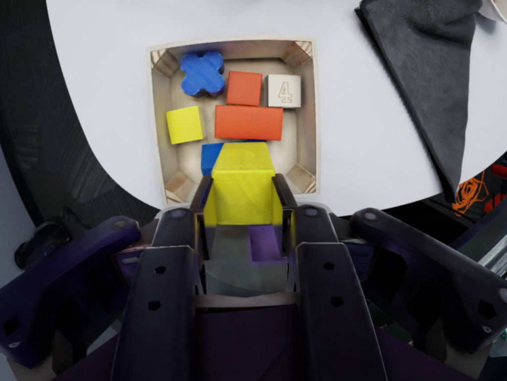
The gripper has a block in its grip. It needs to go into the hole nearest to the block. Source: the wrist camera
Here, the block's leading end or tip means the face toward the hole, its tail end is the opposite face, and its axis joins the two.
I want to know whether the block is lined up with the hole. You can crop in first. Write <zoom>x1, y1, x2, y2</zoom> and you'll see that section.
<zoom>120, 100, 320, 300</zoom>
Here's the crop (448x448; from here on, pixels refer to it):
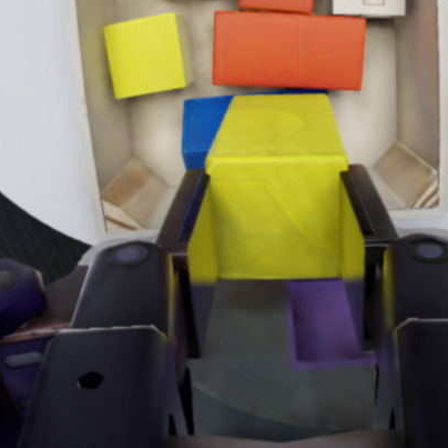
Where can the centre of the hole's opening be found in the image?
(346, 297)
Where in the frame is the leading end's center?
(281, 223)
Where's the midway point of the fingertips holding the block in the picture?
(278, 211)
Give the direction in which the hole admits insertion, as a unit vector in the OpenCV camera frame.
[0.01, 0.95, 0.32]
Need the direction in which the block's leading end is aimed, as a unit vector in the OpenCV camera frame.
[0.01, 0.91, 0.41]
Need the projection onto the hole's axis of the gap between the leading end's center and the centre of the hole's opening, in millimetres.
25.8
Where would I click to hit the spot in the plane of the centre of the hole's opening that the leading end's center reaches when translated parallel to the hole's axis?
(283, 306)
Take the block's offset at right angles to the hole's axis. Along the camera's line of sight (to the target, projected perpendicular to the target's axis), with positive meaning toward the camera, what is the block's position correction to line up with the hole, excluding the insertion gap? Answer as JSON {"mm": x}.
{"mm": -5.3}
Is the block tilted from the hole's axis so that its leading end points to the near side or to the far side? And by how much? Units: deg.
6° to the far side
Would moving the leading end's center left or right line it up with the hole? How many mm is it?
18.7 mm right
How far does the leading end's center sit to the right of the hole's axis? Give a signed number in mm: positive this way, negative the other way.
-18.7
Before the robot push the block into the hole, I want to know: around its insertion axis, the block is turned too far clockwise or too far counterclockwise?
Too far clockwise
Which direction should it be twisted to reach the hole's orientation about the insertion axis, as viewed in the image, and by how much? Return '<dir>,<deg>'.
counterclockwise,3
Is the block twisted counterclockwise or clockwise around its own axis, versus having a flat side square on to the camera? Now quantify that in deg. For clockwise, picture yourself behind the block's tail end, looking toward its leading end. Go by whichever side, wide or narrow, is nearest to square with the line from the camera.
1° clockwise
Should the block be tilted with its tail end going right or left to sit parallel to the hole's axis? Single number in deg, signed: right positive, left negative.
-1
